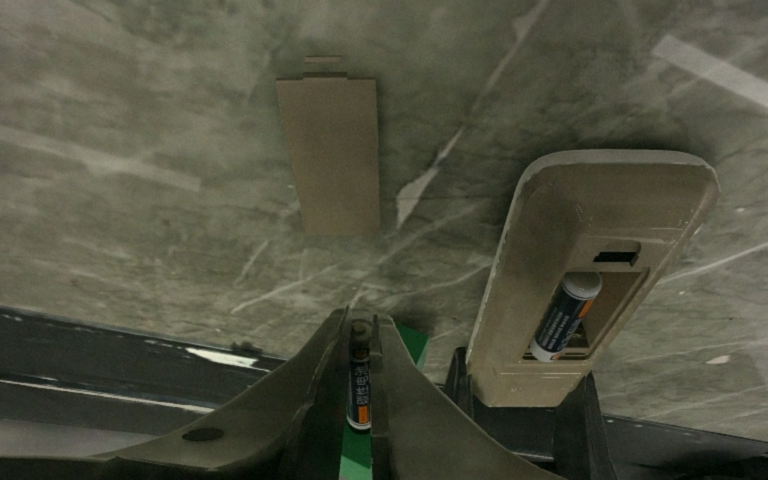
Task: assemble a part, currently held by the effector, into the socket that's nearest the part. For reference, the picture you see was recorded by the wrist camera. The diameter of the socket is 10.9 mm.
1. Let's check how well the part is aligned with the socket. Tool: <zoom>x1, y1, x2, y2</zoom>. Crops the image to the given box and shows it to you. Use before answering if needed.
<zoom>300, 340, 420, 460</zoom>
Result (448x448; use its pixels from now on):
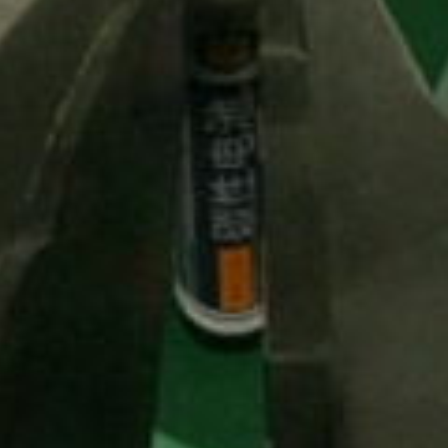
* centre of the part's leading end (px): [233, 284]
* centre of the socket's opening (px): [233, 293]
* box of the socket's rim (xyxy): [173, 234, 293, 354]
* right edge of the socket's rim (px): [293, 289]
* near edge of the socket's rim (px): [236, 354]
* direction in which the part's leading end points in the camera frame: [-0.01, 0.79, 0.62]
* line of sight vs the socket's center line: 20°
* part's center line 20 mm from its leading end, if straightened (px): [229, 195]
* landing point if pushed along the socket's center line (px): [233, 297]
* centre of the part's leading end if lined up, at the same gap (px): [233, 280]
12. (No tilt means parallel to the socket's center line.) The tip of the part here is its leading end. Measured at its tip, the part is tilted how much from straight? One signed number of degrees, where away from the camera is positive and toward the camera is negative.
-12°
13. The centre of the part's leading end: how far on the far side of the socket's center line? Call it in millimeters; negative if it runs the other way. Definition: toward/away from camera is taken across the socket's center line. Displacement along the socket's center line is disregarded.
-0.4
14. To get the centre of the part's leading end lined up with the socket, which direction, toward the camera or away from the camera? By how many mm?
0.4 mm away
